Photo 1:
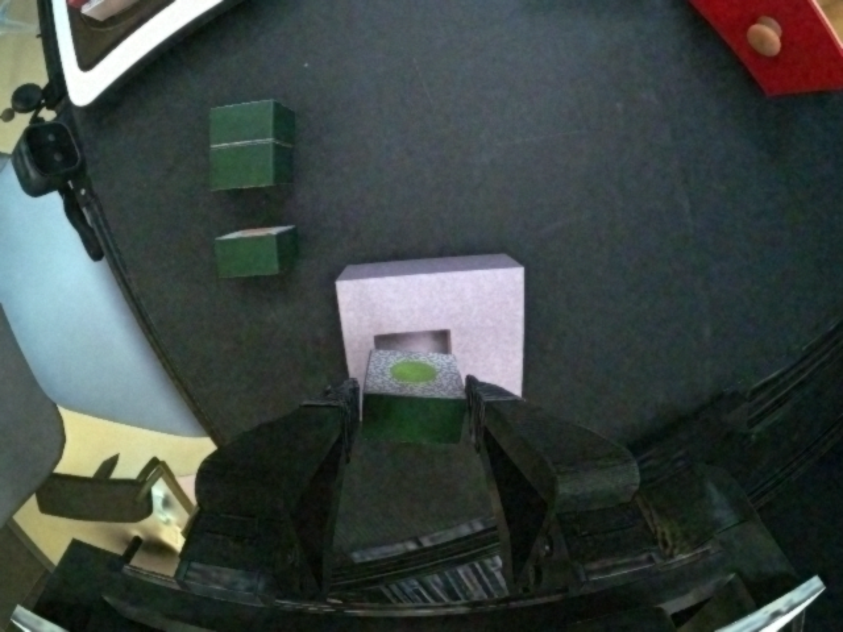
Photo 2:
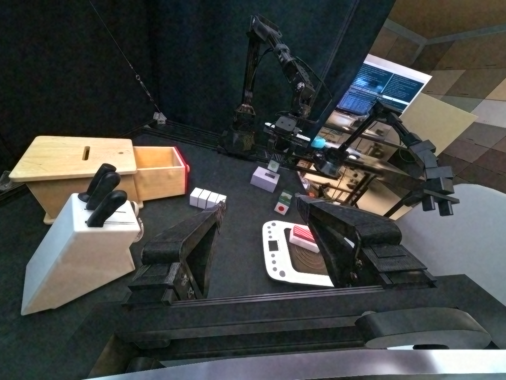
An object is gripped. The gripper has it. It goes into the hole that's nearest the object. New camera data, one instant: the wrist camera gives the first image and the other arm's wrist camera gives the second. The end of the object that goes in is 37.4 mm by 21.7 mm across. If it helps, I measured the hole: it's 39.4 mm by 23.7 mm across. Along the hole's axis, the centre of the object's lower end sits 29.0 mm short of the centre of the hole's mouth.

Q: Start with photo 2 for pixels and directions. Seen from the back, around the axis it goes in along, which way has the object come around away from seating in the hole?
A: Clockwise

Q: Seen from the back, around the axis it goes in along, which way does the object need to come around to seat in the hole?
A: Counterclockwise

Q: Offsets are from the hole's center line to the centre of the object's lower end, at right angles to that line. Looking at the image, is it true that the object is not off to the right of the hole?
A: No

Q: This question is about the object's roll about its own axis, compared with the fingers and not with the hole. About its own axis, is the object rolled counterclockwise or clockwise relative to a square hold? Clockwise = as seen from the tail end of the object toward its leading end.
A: clockwise

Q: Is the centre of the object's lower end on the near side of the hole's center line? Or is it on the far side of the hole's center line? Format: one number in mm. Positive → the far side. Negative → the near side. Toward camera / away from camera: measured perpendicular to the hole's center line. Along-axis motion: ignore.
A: -4
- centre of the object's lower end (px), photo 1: [410, 372]
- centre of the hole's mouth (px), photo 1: [413, 353]
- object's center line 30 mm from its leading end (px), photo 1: [411, 408]
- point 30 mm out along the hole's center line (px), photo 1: [414, 380]
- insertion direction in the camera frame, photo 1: [-0.03, -0.32, 0.95]
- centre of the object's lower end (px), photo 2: [272, 169]
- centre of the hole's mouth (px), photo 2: [269, 175]
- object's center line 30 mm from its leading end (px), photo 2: [275, 162]
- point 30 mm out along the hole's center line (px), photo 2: [272, 169]
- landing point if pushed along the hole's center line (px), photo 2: [270, 176]
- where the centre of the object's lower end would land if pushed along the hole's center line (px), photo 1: [410, 346]

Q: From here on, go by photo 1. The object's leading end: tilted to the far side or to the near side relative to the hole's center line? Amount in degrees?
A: near side, 1°

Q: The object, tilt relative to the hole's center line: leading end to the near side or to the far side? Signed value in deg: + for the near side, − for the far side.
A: 1
